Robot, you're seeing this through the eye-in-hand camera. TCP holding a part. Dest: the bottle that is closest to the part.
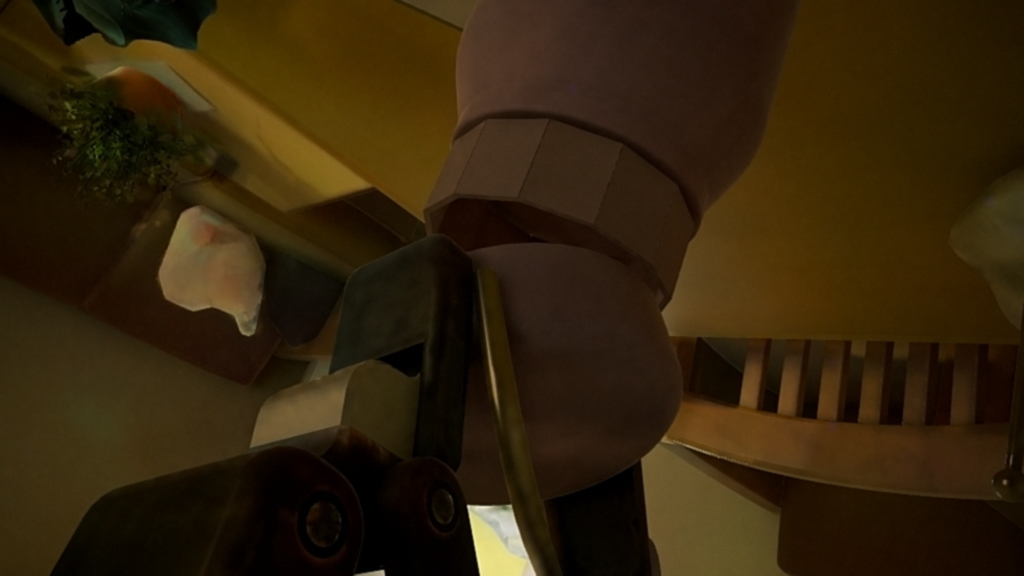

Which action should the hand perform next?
Swing the part's tail end 24 degrees left and 25 degrees away from the camera, pivoting on its leading end. Then slide it straight on.
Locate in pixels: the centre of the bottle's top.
(542, 267)
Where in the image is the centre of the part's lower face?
(510, 349)
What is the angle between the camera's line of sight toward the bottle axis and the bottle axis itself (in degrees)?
68 degrees
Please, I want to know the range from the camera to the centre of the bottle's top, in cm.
14.6 cm
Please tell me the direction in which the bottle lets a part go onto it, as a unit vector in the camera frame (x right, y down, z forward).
[0.35, -0.87, 0.34]
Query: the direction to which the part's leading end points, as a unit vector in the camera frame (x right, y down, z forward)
[-0.14, -0.74, 0.66]
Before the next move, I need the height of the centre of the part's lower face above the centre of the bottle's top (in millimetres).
19 mm
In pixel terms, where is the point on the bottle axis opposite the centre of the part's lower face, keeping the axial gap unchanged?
(510, 349)
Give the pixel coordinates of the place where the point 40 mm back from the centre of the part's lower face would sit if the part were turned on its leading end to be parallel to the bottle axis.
(432, 554)
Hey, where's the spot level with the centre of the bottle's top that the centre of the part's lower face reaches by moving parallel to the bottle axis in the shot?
(541, 267)
